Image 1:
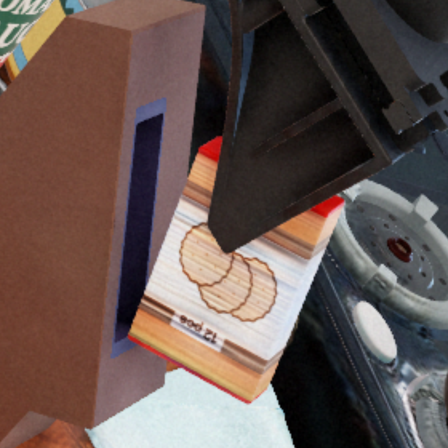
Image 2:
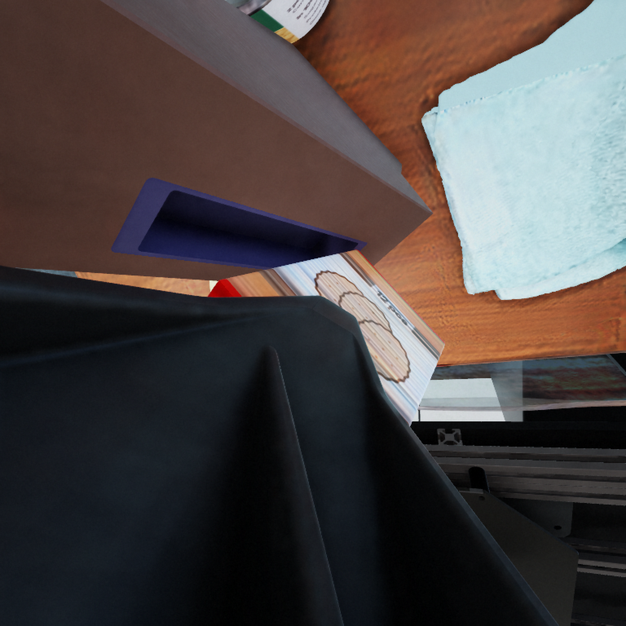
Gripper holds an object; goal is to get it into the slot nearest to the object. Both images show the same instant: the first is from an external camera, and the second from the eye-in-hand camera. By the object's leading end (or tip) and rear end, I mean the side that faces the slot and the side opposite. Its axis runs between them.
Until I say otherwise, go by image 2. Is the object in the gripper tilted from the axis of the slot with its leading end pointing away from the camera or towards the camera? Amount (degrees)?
towards, 10.8 degrees

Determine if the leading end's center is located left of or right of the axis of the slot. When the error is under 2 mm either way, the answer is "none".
none

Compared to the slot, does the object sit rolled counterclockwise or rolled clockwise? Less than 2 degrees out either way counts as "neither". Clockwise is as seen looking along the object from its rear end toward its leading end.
neither

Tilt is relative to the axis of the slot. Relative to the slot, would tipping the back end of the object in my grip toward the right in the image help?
No

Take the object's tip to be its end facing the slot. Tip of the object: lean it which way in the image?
Right

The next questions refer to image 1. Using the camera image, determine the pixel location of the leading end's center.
(171, 237)

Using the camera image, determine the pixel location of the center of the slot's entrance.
(138, 228)

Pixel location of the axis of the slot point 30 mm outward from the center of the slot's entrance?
(218, 249)

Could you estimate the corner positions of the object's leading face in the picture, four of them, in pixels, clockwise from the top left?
(199, 146), (219, 134), (146, 323), (125, 338)

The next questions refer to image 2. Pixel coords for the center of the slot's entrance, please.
(275, 246)

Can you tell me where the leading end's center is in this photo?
(293, 277)

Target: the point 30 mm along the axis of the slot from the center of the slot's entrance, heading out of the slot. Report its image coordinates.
(321, 326)

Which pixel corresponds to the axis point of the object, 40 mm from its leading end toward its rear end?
(385, 381)

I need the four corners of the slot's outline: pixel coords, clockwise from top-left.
(171, 189), (359, 243), (326, 274), (136, 250)

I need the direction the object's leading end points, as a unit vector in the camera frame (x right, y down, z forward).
[-0.65, -0.74, 0.15]

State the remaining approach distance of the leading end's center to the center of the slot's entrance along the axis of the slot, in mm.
13 mm

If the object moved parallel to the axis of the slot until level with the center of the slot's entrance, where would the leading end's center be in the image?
(275, 245)

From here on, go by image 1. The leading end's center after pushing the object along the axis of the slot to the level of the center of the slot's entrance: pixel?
(138, 228)
